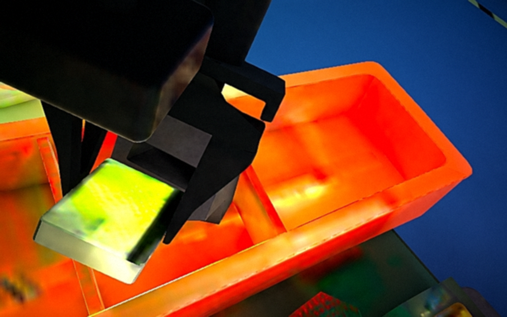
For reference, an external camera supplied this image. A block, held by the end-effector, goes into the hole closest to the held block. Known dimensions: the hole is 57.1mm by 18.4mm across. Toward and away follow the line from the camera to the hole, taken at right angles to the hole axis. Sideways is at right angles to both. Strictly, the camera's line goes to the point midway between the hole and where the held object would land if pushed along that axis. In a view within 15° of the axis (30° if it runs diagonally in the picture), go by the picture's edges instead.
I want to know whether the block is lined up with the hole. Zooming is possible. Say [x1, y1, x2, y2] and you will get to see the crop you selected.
[30, 80, 240, 290]
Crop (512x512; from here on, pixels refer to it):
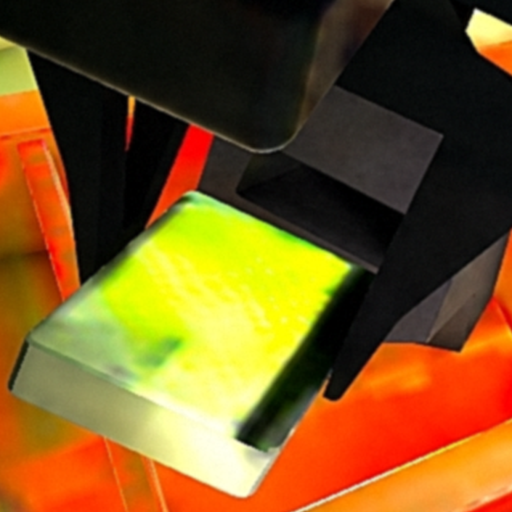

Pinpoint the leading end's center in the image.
(276, 255)

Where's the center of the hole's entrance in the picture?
(329, 209)

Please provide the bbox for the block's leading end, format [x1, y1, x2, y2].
[171, 190, 384, 318]

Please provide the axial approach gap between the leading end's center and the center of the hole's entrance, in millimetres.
35

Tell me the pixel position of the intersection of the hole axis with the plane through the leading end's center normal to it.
(266, 243)

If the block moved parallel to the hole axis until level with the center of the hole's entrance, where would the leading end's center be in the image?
(338, 220)

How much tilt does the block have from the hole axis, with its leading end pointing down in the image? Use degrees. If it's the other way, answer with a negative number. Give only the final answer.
-13

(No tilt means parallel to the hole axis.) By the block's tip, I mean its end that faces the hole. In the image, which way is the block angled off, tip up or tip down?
Tip up

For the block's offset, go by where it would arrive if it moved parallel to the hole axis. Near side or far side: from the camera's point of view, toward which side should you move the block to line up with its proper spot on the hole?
Far side

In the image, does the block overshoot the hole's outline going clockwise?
Yes.

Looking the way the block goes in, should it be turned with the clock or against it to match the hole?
Against it

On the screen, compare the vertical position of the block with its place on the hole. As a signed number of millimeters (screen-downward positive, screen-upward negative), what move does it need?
-4 mm

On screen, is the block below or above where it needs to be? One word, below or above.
below
